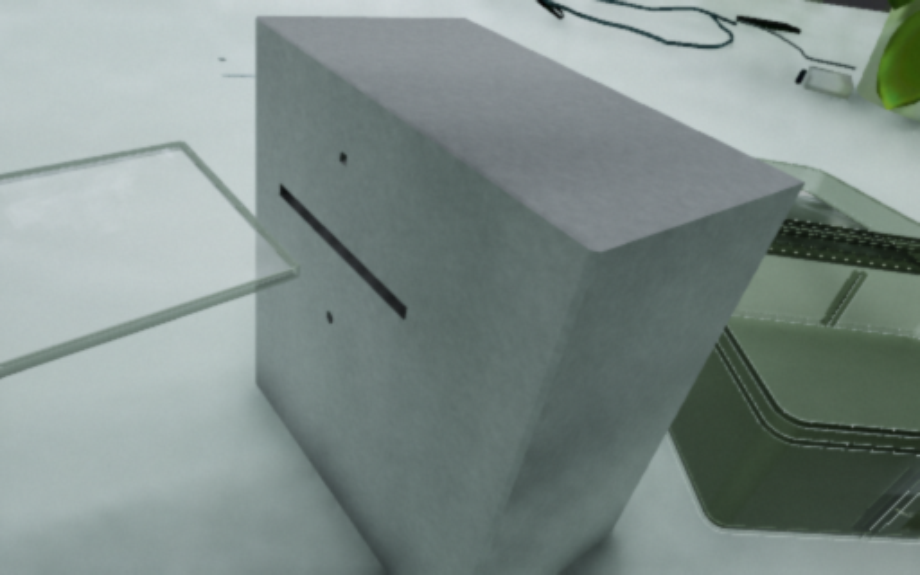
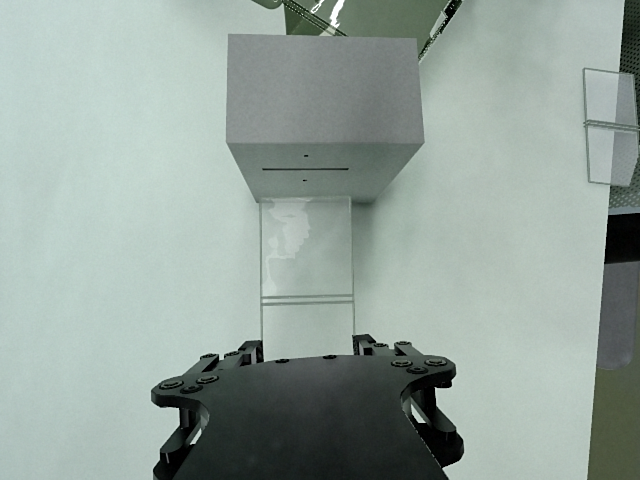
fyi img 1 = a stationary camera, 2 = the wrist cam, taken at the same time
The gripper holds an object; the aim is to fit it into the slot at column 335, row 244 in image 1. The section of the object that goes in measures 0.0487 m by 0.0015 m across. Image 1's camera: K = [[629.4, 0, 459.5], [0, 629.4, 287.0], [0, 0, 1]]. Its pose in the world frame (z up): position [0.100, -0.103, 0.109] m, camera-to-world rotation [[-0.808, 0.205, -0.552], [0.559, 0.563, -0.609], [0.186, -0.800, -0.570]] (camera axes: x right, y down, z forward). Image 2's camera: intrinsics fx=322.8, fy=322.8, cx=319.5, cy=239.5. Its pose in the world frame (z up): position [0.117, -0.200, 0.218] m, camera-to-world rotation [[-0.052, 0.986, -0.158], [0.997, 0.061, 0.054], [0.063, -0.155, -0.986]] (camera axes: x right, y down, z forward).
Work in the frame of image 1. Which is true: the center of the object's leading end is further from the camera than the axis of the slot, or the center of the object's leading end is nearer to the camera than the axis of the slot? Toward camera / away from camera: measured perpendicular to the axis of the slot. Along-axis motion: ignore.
Nearer
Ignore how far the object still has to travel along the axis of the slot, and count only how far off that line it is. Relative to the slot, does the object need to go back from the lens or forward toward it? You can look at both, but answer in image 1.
Back from the lens, 7 mm.
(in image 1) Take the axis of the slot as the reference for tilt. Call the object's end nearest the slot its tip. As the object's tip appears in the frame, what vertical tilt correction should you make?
Tip tilted down
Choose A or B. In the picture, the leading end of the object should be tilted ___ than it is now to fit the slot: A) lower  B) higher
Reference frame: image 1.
A
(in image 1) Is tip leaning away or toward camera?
toward
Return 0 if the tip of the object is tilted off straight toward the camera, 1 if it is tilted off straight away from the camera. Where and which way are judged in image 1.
0
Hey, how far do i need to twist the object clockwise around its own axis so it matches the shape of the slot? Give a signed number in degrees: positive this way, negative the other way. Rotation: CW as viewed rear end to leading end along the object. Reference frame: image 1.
+1
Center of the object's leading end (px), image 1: (235, 199)
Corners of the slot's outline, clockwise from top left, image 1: (279, 182), (407, 307), (404, 321), (279, 194)
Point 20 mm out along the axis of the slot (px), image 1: (241, 267)
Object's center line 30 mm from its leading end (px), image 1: (38, 248)
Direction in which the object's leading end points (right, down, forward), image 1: [0.77, -0.32, 0.55]
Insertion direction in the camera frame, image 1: [0.76, -0.25, 0.60]
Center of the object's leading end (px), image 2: (305, 196)
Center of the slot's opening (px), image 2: (305, 169)
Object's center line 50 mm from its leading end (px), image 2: (307, 291)
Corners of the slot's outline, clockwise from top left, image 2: (261, 168), (348, 168), (347, 170), (262, 170)
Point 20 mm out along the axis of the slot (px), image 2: (306, 202)
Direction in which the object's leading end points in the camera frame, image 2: [-0.02, -1.00, 0.07]
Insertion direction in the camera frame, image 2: [-0.03, -0.99, 0.15]
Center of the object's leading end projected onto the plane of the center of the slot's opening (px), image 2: (304, 159)
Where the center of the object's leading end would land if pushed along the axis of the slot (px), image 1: (339, 182)
